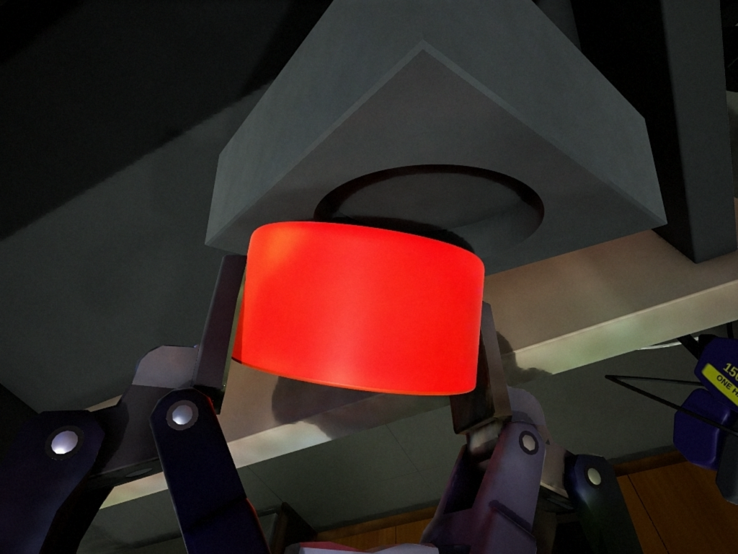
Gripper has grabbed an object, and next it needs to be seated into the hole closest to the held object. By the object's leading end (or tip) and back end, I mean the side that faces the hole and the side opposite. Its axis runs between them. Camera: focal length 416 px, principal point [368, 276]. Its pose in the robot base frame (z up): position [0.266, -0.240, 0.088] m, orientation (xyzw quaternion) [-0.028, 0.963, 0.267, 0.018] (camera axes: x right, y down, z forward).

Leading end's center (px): [368, 247]
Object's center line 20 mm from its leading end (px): [359, 313]
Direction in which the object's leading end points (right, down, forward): [0.14, -0.99, 0.08]
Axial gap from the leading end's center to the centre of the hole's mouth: 9 mm
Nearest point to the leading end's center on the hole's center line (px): [425, 254]
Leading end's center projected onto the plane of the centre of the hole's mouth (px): [369, 221]

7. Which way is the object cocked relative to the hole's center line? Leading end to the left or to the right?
Right

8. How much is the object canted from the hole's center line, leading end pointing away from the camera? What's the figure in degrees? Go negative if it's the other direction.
-13

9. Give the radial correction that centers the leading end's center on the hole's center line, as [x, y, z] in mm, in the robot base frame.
[-17.4, 2.5, -3.1]

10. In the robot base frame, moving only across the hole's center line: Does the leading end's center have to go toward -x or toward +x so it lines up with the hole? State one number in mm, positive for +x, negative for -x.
-17

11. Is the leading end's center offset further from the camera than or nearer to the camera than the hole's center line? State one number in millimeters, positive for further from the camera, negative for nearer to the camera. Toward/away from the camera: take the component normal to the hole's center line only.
-5

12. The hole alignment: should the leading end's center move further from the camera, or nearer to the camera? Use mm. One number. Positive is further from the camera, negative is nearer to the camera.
5
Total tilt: 15°
